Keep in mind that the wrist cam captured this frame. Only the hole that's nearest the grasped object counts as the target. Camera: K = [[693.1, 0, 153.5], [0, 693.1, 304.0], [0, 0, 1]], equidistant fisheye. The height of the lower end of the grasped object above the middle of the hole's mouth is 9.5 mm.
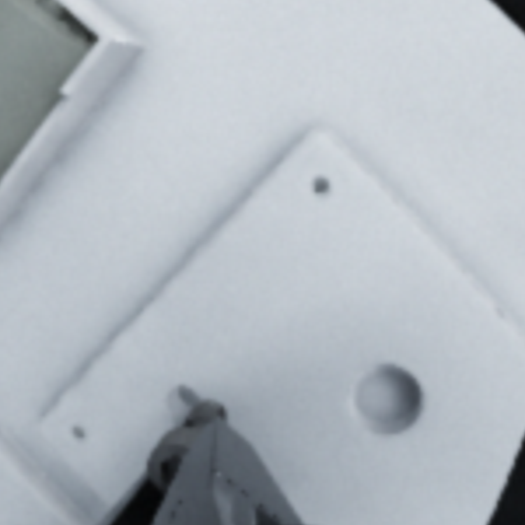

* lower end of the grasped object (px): (209, 414)
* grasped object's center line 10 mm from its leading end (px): (199, 432)
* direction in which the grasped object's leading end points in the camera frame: [0.29, -0.26, 0.92]
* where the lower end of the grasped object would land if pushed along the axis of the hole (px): (220, 399)
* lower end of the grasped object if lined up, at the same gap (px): (170, 418)

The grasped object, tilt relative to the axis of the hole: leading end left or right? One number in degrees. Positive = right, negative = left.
-4

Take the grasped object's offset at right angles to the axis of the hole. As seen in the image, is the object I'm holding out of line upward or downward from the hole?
upward

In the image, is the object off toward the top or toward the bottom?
Top
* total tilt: 4°
